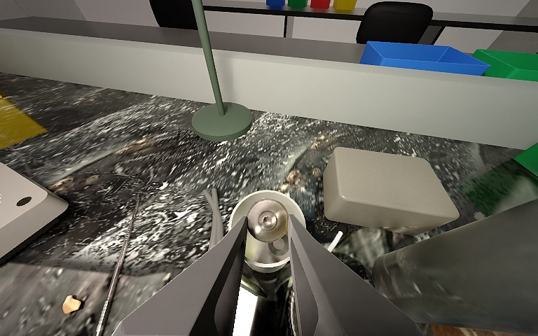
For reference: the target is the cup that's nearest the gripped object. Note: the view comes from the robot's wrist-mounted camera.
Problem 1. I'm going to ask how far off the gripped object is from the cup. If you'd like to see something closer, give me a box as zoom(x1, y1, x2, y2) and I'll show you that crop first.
zoom(220, 160, 360, 300)
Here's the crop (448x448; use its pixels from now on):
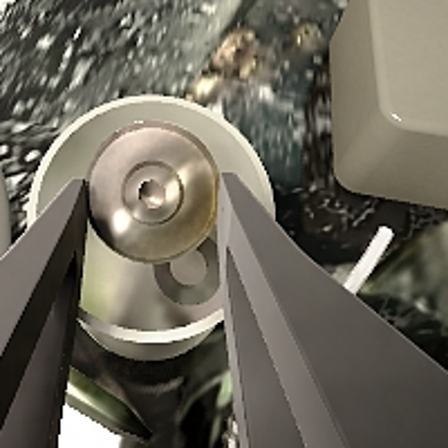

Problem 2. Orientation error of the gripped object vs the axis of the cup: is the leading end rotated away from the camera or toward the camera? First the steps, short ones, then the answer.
Leading end at (152, 187)
10 mm back along its center line: (152, 197)
If it were straight, that would be at (153, 169)
The difference has a component of 24.8 px toward the camera
At about 4.52 px/mm, that's 24.8 / 4.52 = 5.5 mm
Its rear end leans asin(5.5 / 10) = 33° that way, so its leading end points away from the camera
Answer: away

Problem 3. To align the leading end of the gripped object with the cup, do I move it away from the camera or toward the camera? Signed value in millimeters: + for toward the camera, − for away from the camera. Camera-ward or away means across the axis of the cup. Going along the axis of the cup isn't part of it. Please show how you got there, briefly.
Leading end at (152, 187), cup at (152, 200)
Gap along the axis ≈ 8.8 mm
Pushed straight in, it lands at (151, 201)
Its miss has a component of 1.8 px toward the camera
Scale that way ≈ 4.04 px/mm
Offset = 1.8 / 4.04 = 0.4 mm
Answer: -0.4

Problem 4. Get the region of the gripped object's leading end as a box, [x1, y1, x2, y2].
[85, 120, 218, 257]

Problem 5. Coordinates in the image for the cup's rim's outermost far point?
(156, 101)

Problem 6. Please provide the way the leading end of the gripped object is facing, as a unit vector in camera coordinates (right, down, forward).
[0.00, 0.12, 0.99]
